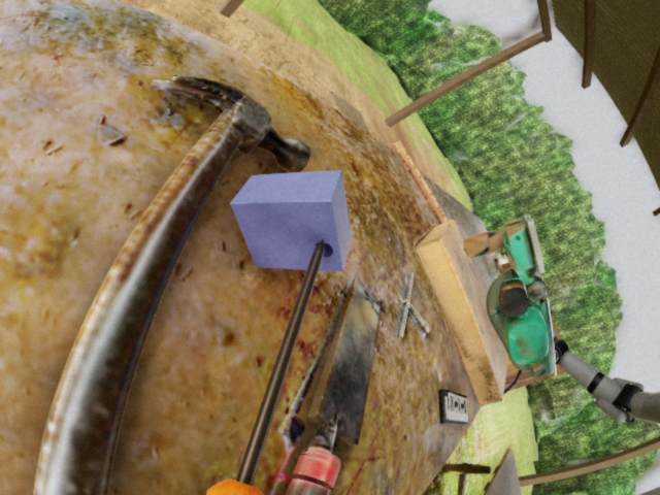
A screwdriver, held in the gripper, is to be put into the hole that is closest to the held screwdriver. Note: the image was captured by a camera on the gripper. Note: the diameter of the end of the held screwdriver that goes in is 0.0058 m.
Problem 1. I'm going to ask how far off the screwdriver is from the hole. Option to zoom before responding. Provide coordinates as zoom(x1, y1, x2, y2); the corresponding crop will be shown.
zoom(270, 180, 380, 290)
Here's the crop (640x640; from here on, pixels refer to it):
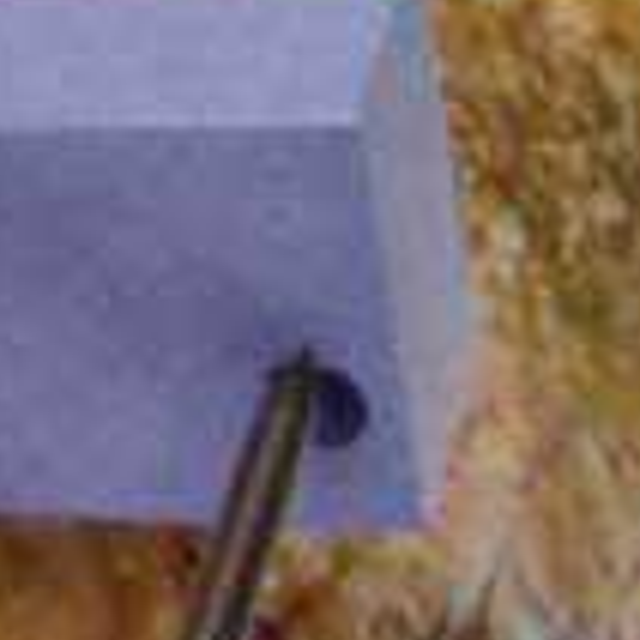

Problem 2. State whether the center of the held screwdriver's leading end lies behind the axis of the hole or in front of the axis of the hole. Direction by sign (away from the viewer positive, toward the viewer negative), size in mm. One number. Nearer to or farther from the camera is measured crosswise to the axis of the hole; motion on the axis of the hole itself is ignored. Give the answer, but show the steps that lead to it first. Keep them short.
Leading end at (307, 349), hole at (311, 406)
Gap along the axis ≈ 0.7 mm
Pushed straight in, it lands at (309, 344)
Its miss has a component of 57.8 px toward the viewer
Scale that way ≈ 7.49 px/mm
Offset = 57.8 / 7.49 = 7.7 mm
So: -7.7
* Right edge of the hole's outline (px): (368, 425)
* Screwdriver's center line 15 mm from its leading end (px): (271, 460)
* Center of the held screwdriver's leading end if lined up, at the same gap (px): (310, 411)
